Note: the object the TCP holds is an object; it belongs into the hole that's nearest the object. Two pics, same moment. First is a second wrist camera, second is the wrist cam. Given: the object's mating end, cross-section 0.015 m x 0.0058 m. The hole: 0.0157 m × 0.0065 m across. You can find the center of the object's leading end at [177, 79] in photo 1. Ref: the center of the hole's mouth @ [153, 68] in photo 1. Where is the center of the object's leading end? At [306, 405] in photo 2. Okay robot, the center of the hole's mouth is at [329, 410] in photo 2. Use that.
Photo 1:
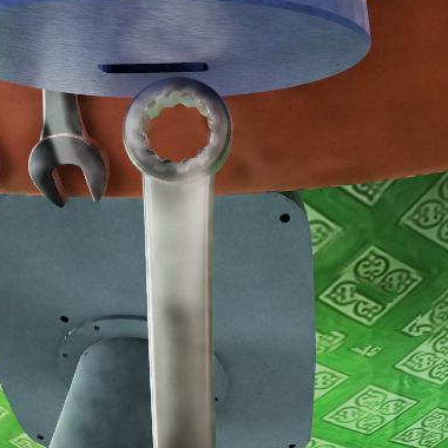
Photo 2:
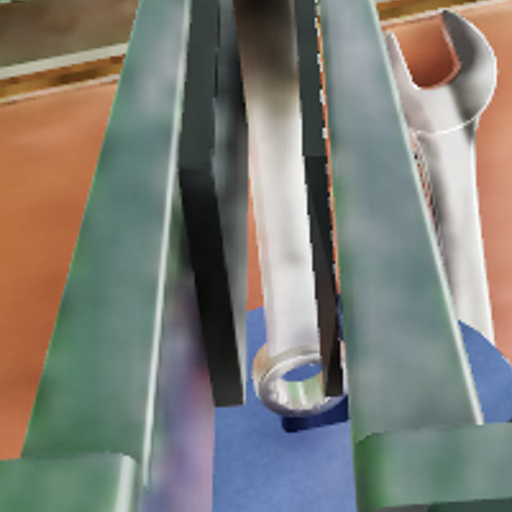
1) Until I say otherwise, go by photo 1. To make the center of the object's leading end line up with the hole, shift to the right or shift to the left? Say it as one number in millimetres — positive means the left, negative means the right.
3.5
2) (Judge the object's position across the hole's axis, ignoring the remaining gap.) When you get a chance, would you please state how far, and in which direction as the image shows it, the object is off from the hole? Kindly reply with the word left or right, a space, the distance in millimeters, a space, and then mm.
right 3.5 mm
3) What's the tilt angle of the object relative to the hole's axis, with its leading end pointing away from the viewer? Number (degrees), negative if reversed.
7
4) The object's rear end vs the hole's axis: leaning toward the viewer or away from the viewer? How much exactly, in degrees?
toward, 7 deg
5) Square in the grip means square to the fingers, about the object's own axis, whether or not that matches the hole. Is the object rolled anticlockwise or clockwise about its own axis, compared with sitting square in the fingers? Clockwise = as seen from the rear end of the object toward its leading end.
anticlockwise
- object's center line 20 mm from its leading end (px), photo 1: [179, 222]
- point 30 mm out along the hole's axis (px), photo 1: [155, 279]
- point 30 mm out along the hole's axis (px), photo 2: [313, 254]
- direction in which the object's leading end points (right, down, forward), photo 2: [0.06, 0.73, 0.68]
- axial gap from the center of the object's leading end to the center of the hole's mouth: 1.7 mm
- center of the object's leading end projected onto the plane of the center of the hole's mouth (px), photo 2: [307, 413]
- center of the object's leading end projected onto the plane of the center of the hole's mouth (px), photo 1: [177, 68]
